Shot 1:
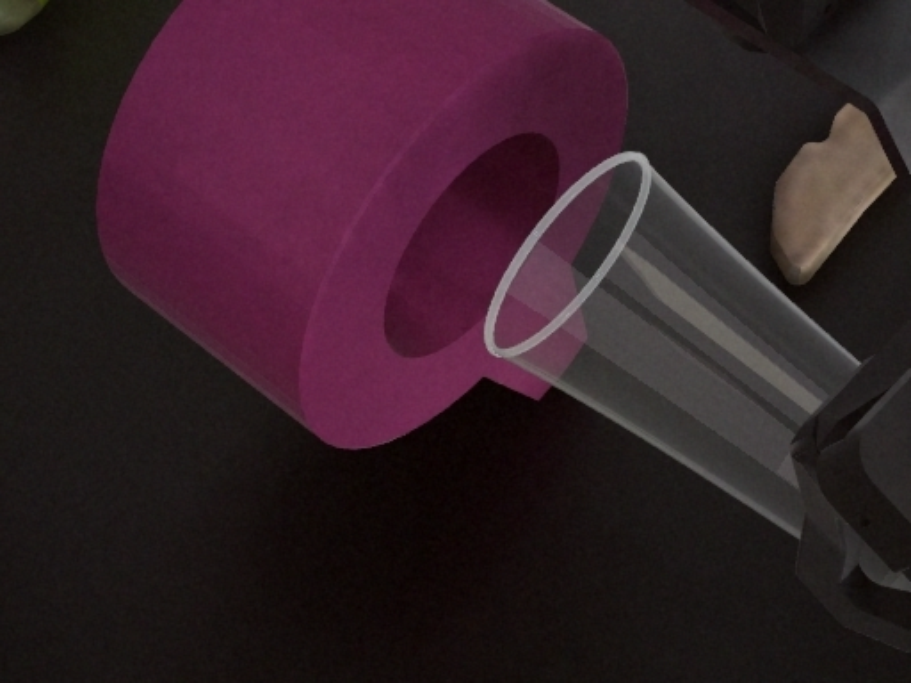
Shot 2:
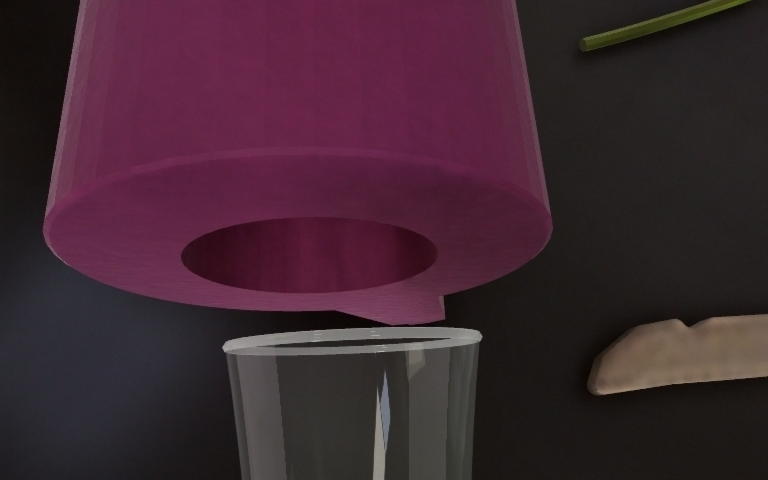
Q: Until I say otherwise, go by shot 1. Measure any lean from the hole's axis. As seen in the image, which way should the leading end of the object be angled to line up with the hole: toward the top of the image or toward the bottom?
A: bottom
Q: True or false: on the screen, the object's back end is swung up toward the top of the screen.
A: False
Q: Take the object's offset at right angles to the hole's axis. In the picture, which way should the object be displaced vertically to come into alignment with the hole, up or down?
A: Down
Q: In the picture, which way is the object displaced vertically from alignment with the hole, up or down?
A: Up
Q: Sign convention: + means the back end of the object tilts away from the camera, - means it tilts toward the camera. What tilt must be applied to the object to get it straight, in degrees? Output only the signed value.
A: -4.2
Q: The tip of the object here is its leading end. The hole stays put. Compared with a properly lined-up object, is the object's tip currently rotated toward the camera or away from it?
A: The tip is rotated 4.2° toward the camera.
